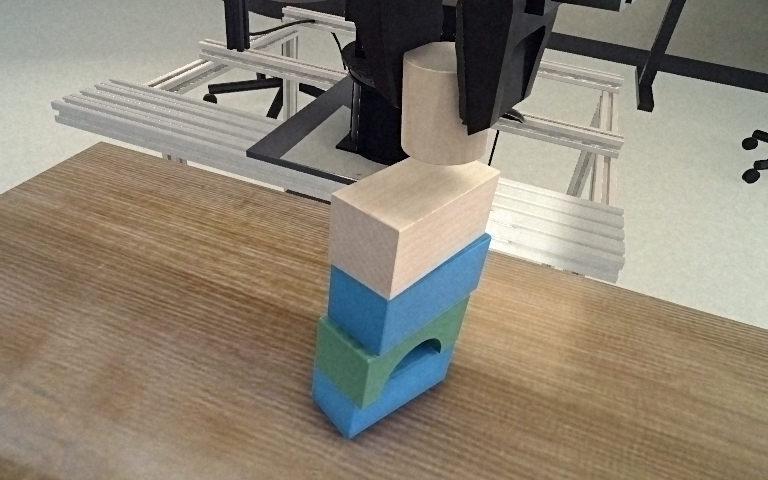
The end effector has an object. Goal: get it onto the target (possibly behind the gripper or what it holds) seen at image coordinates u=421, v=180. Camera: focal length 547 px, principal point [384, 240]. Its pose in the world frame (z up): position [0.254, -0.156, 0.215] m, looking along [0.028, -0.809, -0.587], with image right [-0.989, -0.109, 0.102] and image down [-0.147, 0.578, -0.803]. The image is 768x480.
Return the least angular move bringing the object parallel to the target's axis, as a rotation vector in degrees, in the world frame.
[1, -5, 0]
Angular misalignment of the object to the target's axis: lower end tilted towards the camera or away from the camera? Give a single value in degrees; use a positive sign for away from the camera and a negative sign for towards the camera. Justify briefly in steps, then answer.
Lower end at [443, 145]
30 mm back along its center line: [450, 55]
If it were straight, that would be at [459, 56]
The difference has a component of 0.5 px towards the camera
At about 1.0 px/mm, that's 0.5 / 1.0 = 0.5 mm
Its upper end leans asin(0.5 / 30) = 1° that way, so its lower end points away from the camera
=> 1
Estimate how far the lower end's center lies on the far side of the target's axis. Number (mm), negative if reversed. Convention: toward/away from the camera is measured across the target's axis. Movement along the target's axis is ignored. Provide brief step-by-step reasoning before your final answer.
Lower end at [443, 145], target at [421, 180]
Gap along the axis ≈ 14.8 mm
Pushed straight on, it lands at [436, 183]
Its miss has a component of 0.2 px towards the camera
Scale that way ≈ 1.4 px/mm
Offset = 0.2 / 1.4 = 0.1 mm
=> -0.1
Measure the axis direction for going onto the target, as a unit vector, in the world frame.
[0.00, 0.00, -1.00]
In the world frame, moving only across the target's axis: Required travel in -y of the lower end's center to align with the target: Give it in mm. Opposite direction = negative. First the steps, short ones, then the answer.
Move right ≈ -5.3 mm, along [-1.00, 0.04, 0.00]
Move away from the camera ≈ 0.2 mm, along [-0.04, -1.00, 0.00]
y: -5.3 × 0.04 + 0.2 × -1.0 = -0.4 mm
=> 0.4
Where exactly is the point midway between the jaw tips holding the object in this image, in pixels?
[449, 101]
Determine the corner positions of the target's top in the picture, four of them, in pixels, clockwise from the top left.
[330, 192], [438, 142], [501, 171], [399, 232]
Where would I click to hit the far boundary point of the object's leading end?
[446, 127]
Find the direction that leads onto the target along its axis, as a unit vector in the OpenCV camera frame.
[-0.10, 0.80, 0.59]
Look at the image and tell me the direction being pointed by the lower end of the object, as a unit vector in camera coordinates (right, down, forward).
[-0.01, 0.81, 0.59]
